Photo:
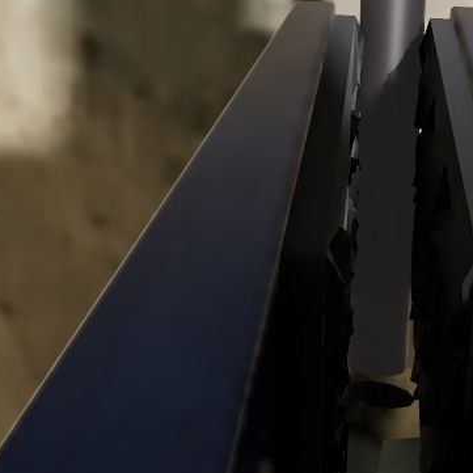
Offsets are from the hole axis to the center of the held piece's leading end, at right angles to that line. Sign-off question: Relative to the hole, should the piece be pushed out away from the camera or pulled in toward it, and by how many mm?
In toward the camera, 4 mm
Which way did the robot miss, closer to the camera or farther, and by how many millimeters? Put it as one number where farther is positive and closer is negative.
+4 mm
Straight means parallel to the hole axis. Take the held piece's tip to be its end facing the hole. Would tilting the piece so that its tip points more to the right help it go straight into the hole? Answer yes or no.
no
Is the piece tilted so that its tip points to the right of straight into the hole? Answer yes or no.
yes
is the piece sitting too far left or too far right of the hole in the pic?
too far left
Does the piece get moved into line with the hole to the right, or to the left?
right
